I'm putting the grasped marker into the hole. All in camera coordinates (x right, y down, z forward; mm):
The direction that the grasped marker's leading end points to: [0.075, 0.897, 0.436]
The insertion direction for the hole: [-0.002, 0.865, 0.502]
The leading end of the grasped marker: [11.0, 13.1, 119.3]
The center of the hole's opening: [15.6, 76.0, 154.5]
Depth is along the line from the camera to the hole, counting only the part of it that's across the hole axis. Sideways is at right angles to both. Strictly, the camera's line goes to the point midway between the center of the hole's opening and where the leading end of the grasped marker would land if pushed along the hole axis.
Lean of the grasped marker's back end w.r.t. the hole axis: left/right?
left
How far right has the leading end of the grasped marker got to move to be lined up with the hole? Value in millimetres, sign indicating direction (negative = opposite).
4.9
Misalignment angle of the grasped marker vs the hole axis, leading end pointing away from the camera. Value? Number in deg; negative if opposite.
-4
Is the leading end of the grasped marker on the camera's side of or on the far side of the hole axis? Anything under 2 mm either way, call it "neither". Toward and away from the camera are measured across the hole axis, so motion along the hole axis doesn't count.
neither
